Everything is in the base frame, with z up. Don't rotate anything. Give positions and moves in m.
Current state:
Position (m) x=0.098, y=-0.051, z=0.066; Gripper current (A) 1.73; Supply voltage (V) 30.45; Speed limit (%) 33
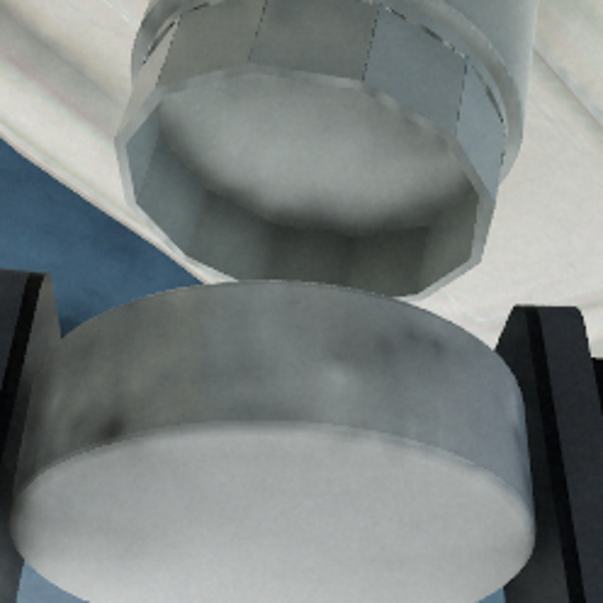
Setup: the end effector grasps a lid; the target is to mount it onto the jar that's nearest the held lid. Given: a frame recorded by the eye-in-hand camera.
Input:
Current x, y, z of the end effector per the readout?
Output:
x=0.098, y=-0.051, z=0.066

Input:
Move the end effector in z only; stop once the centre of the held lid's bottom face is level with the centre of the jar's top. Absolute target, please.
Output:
x=0.098, y=-0.051, z=0.038
